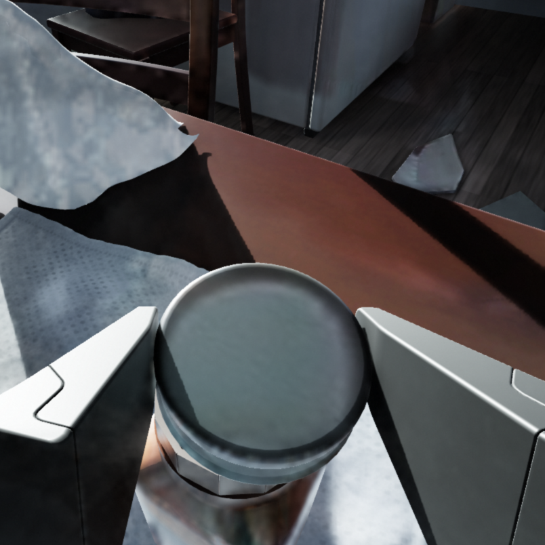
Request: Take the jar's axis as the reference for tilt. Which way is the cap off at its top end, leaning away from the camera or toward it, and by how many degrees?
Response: Toward the camera, 8.3°
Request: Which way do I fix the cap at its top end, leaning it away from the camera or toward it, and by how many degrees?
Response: Away from the camera, 8.3°
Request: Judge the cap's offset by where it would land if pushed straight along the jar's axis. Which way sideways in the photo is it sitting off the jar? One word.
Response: right
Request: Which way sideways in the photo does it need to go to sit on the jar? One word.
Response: left
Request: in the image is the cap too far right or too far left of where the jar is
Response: too far right
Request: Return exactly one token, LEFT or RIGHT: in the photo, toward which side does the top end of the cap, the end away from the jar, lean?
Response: RIGHT
